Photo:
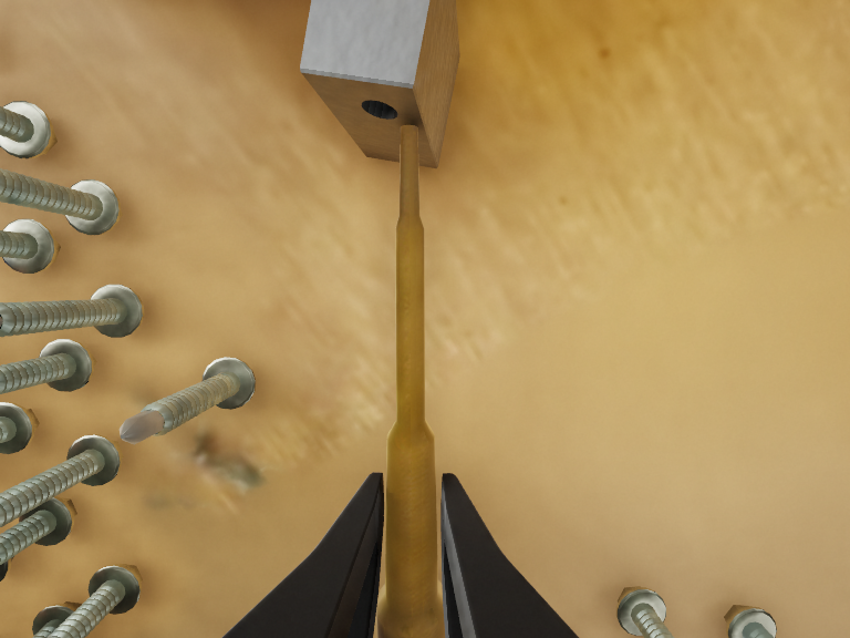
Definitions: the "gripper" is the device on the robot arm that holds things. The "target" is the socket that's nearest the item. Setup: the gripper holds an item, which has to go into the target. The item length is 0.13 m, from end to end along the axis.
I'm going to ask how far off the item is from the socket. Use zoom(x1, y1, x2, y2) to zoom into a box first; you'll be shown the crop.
zoom(320, 40, 560, 280)
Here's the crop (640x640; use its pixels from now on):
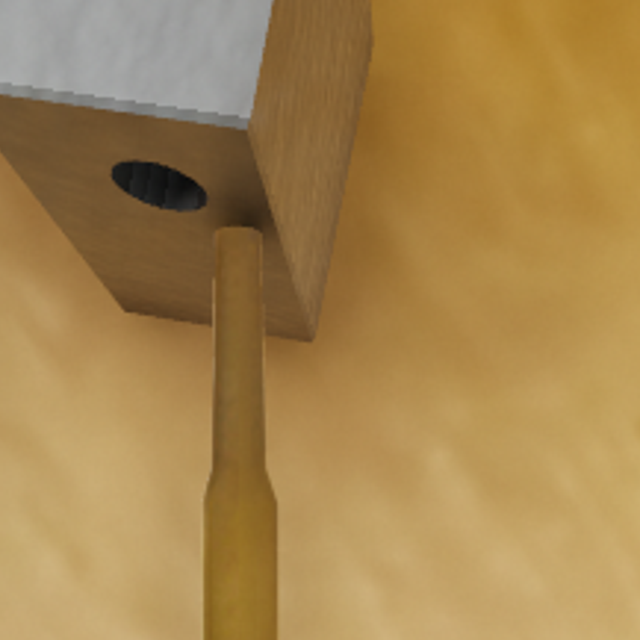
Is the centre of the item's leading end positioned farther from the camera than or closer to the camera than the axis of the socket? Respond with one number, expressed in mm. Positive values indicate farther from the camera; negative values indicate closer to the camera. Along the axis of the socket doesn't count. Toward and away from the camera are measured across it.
3.0
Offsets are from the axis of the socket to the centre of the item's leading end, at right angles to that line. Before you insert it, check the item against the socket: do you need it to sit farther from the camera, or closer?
Closer
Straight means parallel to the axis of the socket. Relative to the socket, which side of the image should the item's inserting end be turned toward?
Right
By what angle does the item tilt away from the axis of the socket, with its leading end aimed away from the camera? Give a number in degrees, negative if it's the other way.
-5
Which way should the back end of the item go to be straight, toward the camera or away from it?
Toward the camera, by 5°.
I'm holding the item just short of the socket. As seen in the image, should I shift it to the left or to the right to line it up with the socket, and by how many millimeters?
To the left, 6.1 mm
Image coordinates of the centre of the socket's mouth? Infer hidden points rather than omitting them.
(159, 187)
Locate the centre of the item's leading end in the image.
(237, 233)
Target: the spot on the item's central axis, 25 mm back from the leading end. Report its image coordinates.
(240, 574)
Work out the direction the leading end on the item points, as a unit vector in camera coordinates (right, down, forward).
[0.00, -0.98, -0.18]
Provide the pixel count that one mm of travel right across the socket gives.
14.5
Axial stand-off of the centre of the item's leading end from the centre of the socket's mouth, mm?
0.7 mm
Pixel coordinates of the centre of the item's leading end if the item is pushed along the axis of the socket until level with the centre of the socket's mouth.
(239, 224)
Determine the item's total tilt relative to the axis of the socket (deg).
13°
